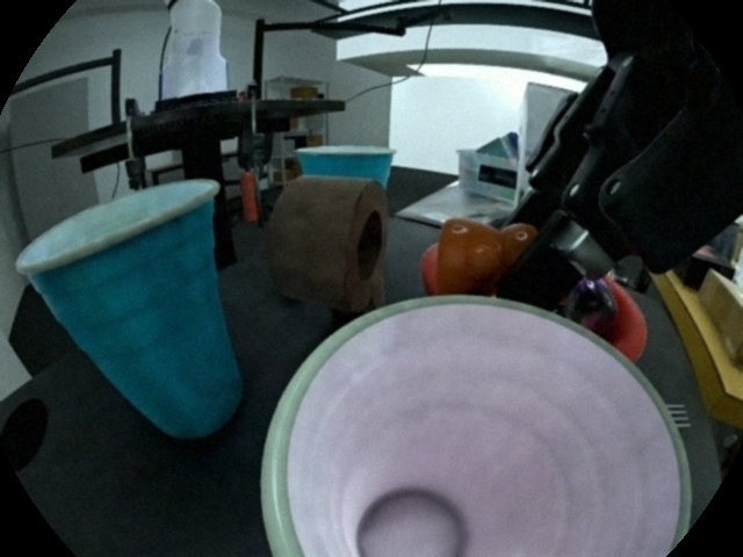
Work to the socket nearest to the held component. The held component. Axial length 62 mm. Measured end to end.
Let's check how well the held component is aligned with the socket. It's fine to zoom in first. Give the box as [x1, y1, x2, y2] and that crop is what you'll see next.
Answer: [250, 120, 540, 410]
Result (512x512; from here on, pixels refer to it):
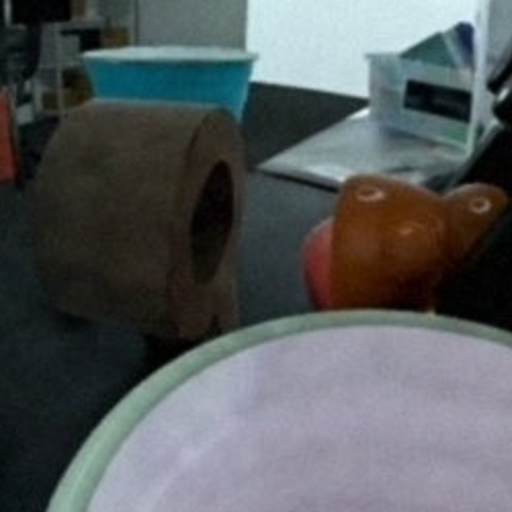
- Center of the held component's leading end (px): (332, 247)
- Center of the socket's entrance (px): (214, 224)
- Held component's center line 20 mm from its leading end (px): (415, 252)
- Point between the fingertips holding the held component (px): (451, 288)
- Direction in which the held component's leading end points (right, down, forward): [-0.94, -0.07, 0.33]
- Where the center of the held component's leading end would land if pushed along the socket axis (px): (196, 224)
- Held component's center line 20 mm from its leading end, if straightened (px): (414, 261)
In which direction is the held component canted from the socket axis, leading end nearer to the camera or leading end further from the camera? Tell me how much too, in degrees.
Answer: Further, 4°
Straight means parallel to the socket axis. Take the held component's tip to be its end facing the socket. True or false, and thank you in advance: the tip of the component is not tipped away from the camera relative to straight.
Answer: False
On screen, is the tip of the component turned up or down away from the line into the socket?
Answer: down
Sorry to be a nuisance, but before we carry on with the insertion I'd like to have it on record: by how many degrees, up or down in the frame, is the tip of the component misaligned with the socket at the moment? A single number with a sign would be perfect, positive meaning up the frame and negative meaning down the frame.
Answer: -6°
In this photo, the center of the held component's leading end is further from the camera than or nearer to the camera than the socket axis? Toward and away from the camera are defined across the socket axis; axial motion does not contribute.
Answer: Nearer
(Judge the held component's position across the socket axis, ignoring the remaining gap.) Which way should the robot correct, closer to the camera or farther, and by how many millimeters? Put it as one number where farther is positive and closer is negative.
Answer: +16.7 mm
